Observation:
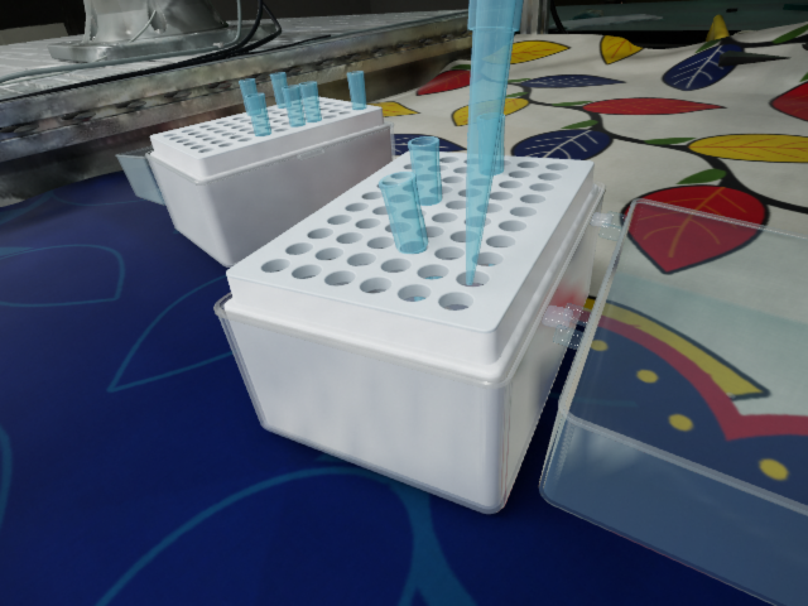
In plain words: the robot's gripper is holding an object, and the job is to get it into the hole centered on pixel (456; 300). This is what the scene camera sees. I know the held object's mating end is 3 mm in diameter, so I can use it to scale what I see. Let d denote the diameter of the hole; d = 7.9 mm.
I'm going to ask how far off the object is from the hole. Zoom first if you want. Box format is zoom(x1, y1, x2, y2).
zoom(370, 160, 560, 350)
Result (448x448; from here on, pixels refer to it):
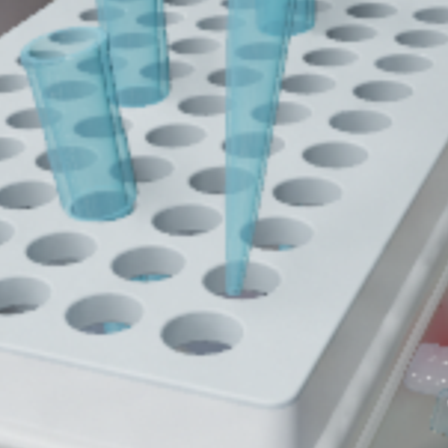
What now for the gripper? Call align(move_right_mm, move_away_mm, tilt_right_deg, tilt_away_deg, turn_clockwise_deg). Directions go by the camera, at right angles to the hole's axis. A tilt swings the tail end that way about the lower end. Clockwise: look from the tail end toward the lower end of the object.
align(-3.2, -4.4, -6, 1, 0)
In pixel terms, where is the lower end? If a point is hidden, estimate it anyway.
(234, 291)
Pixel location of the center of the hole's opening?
(202, 330)
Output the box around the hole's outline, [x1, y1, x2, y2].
[161, 309, 242, 353]
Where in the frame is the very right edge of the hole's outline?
(243, 329)
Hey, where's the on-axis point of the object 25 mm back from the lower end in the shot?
(257, 45)
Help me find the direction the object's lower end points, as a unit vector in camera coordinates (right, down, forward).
[-0.01, 0.83, 0.56]
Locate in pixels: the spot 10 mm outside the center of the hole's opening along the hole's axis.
(198, 239)
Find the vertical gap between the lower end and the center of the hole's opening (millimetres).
2 mm
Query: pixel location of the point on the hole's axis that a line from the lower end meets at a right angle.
(202, 317)
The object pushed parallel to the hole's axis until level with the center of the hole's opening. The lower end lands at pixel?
(234, 305)
